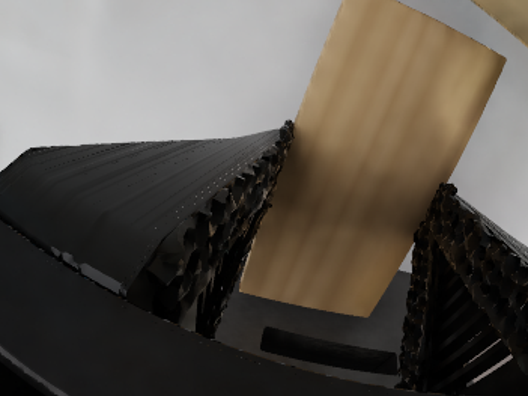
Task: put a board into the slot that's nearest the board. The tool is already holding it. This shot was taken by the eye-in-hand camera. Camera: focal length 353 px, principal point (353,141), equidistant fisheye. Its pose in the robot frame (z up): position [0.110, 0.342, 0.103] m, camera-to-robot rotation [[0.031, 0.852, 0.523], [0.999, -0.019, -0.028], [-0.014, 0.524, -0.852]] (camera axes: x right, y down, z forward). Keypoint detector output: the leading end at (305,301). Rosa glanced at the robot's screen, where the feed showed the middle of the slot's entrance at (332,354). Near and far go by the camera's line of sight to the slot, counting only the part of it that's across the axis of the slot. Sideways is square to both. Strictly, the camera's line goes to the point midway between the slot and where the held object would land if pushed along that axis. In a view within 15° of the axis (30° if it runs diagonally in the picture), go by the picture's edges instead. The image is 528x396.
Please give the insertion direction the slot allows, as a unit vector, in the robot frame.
[0.91, -0.41, 0.00]

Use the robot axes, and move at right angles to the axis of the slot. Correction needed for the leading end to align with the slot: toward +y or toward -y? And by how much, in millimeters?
13.0 mm +y

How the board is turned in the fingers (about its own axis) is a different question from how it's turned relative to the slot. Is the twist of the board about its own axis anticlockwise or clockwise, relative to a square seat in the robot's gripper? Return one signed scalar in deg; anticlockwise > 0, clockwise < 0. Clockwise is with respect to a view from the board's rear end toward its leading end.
9.2

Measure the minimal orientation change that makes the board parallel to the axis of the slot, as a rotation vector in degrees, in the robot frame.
[5, 12, 0]

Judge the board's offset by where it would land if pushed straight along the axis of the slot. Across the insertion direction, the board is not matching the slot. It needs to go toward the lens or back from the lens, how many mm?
Toward the lens, 5.5 mm.

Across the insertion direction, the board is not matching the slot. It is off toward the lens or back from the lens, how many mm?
Back from the lens, 5.5 mm.

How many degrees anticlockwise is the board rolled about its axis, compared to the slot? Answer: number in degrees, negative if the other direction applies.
4.8

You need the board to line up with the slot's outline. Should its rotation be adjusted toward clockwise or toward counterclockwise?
It should be adjusted toward clockwise.

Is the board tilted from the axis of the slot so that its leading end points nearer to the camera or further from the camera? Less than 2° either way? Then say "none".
Nearer

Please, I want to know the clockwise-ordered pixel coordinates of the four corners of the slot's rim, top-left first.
(264,325), (396,352), (398,376), (259,350)

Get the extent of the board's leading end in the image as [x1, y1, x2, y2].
[238, 280, 368, 318]

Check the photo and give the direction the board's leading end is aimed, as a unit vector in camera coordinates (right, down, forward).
[-0.38, 0.88, 0.28]

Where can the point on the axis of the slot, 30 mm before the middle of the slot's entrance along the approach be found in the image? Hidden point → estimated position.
(367,317)

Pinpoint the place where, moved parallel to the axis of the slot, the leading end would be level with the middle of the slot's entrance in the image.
(298,313)
